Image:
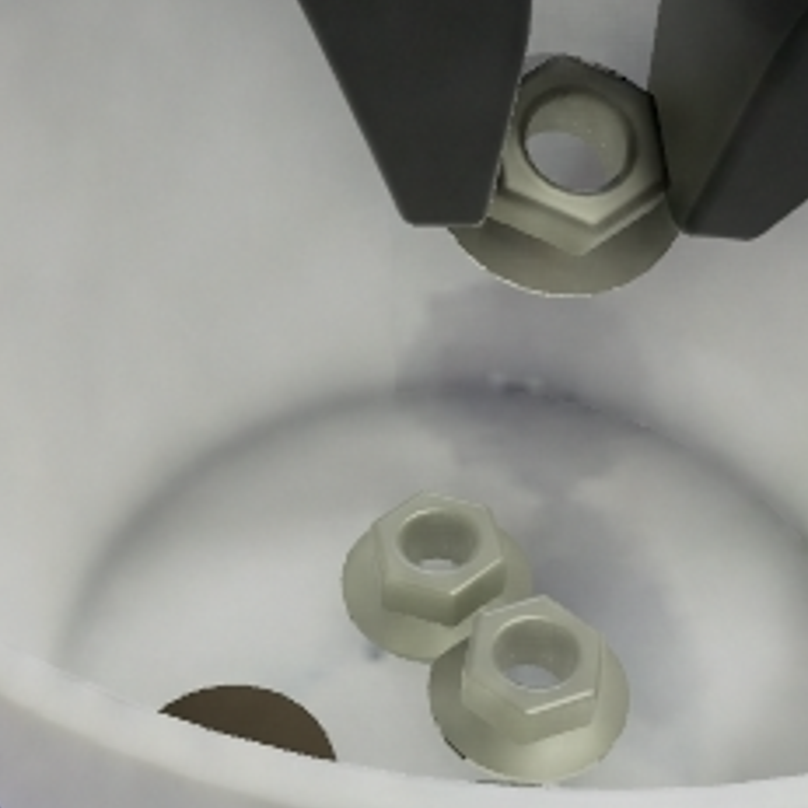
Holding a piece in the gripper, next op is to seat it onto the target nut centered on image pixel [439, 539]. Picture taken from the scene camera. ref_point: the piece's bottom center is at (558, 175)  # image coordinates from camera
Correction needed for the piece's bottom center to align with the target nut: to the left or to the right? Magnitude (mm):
Left, 5.6 mm
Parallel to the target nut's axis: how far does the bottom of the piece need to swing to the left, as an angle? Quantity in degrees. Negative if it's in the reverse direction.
-7
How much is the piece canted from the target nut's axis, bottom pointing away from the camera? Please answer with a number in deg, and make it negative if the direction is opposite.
36
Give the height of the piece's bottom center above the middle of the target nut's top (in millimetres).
29.5 mm
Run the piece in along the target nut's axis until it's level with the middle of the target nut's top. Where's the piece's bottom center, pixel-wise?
(520, 525)
